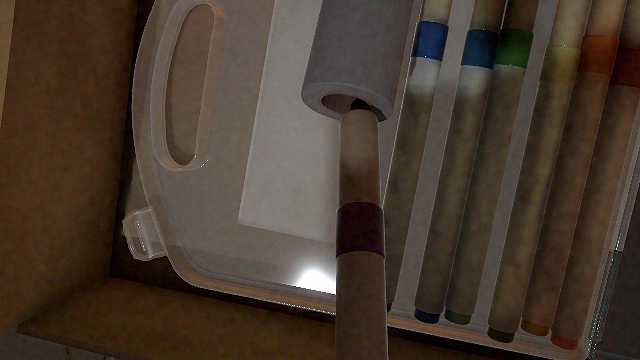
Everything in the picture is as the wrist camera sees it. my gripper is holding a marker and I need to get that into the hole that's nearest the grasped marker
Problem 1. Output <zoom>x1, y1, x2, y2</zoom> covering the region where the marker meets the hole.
<zoom>240, 30, 490, 280</zoom>
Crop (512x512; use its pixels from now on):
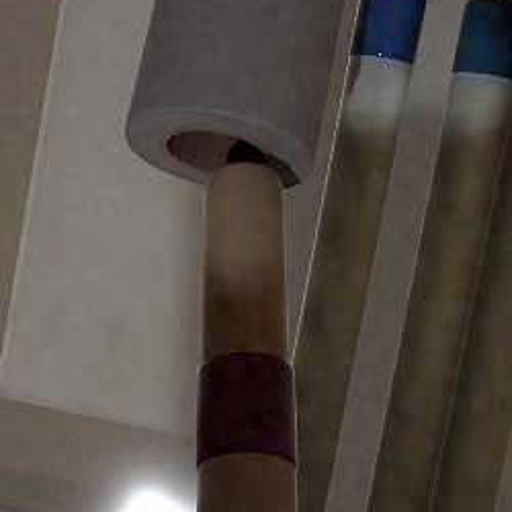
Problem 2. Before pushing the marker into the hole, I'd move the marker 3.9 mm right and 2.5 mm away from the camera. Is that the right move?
Not yet. That move goes the wrong way. Swing the marker's tail end 10° left and 16° away from the camera, pivoting on its leading end. Shift the marker 3.9 mm left and 2.5 mm away from the camera. Then guide it straight in.
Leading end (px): (243, 182)
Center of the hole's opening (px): (217, 154)
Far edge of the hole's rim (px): (214, 173)
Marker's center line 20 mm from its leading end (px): (244, 323)
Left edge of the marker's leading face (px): (203, 179)
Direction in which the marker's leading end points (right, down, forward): [0.03, -0.87, 0.50]
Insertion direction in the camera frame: [0.20, -0.95, 0.24]
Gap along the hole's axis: 4.0 mm
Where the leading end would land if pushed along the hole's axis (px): (249, 152)
